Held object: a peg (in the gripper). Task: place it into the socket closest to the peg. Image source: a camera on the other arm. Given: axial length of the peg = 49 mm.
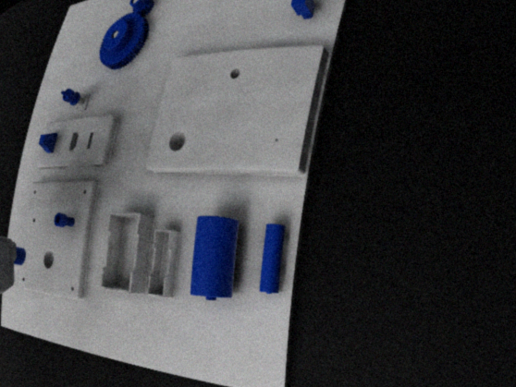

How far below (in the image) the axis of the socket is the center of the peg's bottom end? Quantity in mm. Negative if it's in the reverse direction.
0
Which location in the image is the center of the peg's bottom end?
[21, 256]
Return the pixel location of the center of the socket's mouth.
[48, 259]
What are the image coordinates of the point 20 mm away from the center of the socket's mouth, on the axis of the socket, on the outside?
[33, 257]
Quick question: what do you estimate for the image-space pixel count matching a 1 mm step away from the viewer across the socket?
0.5
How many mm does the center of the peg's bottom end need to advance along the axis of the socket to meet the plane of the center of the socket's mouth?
36 mm
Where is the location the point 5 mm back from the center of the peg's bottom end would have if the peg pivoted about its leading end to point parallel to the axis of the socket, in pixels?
[17, 256]
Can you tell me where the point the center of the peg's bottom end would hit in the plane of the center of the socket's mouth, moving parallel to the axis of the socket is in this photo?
[48, 259]
